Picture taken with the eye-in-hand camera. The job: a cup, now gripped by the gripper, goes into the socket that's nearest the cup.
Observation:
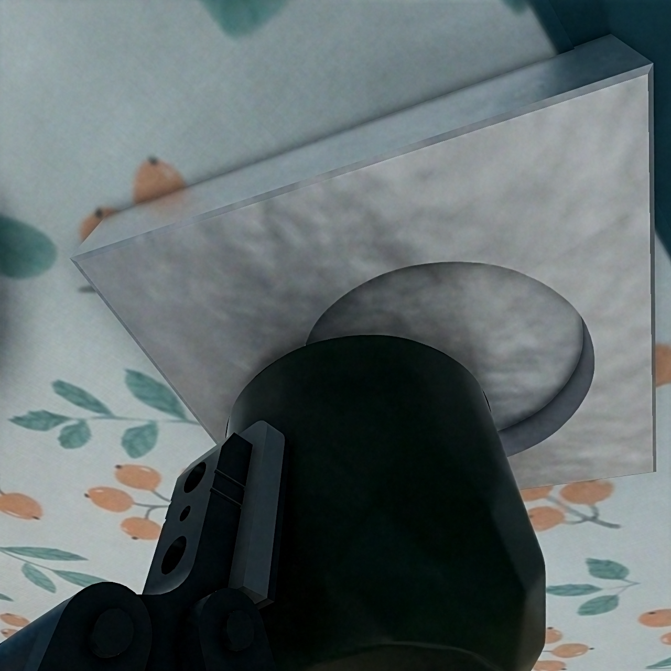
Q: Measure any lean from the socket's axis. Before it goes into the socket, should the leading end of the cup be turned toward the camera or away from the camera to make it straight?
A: toward
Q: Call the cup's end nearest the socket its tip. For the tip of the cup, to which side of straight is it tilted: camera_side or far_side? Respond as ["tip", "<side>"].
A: ["tip", "far_side"]
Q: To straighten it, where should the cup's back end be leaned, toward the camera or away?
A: It should be leaned away from the camera.
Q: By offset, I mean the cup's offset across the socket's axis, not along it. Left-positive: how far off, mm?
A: 24 mm
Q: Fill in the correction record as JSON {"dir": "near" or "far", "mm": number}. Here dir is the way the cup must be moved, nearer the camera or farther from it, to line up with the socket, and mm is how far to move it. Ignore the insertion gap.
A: {"dir": "near", "mm": 17}
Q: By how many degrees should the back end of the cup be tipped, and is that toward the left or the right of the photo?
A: 8°, toward the left.
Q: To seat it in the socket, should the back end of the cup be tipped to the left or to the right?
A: left
